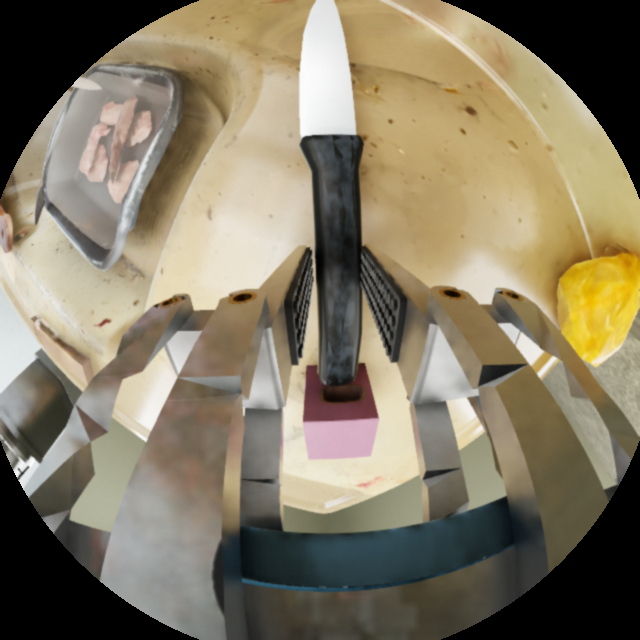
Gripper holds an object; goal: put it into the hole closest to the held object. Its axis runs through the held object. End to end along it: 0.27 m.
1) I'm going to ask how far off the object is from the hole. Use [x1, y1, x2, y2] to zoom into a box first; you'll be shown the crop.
[240, 200, 460, 420]
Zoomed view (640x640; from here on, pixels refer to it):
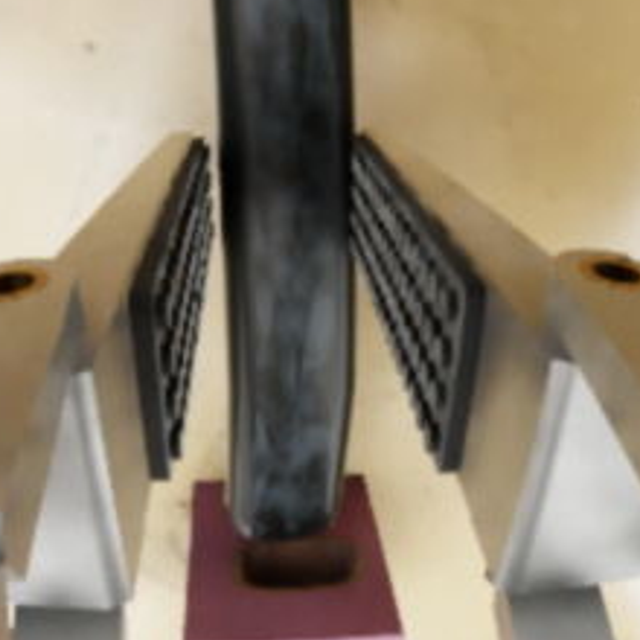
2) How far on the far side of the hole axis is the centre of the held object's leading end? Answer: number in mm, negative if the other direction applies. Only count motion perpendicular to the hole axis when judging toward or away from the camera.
8
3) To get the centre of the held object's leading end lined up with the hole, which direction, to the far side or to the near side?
Near side
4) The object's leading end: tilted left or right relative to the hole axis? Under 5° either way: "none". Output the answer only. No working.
none
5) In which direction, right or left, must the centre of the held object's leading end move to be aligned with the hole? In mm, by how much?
4 mm right
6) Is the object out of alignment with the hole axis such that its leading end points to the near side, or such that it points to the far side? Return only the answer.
Far side
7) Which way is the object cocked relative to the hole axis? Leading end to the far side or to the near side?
Far side
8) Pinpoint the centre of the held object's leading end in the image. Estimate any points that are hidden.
(282, 528)
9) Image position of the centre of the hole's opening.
(299, 563)
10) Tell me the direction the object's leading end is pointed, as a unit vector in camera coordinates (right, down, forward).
[0.04, 0.88, 0.47]
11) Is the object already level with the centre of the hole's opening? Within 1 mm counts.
No
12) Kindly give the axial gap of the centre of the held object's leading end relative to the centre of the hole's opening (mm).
3
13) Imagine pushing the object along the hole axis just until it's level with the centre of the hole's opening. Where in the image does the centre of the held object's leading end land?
(282, 539)
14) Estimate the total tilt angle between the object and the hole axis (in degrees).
2
